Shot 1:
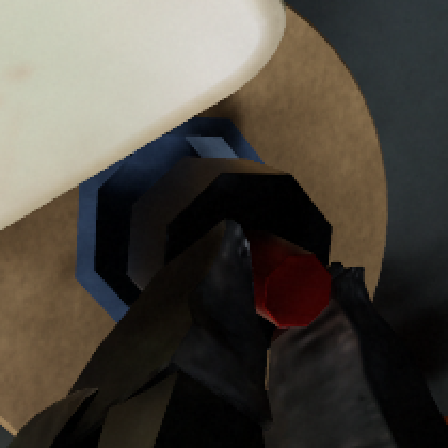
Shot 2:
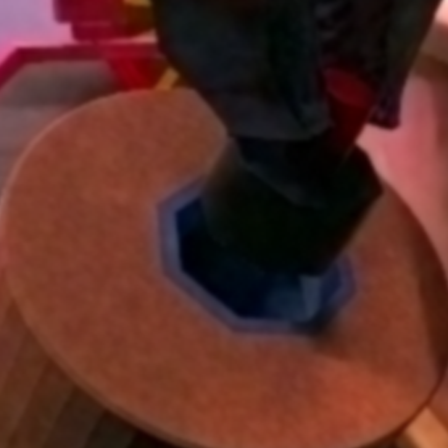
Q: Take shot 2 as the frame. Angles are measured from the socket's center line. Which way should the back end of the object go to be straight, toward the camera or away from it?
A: Toward the camera, by 6°.
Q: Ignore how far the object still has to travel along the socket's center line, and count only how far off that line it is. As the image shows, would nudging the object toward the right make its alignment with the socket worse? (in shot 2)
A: No
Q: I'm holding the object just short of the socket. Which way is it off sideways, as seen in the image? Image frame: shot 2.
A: Left.
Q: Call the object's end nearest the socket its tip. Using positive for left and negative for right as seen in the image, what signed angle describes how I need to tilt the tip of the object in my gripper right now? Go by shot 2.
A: 3°
